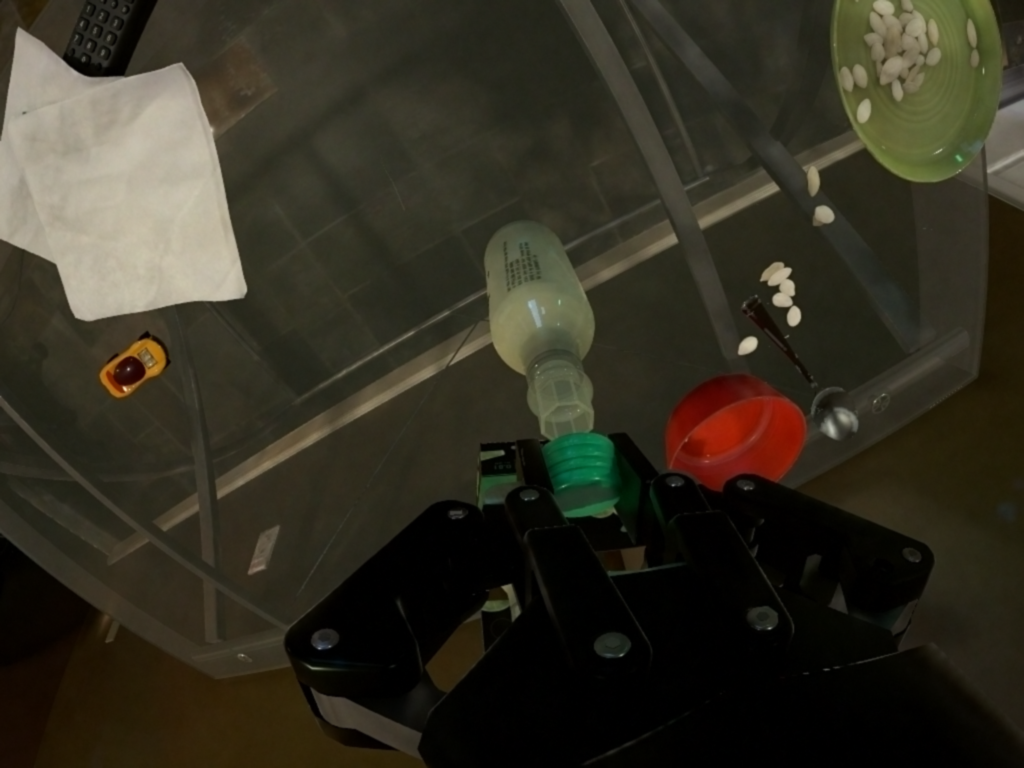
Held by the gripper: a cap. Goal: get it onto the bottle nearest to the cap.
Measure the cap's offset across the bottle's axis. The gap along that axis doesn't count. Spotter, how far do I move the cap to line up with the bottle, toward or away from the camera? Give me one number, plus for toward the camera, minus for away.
-3 mm
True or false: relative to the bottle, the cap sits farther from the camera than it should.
False
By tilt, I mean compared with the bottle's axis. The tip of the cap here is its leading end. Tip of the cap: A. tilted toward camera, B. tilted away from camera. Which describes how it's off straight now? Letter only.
A
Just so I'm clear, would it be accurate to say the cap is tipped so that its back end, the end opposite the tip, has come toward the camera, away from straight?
No
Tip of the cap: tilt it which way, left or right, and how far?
3° to the left
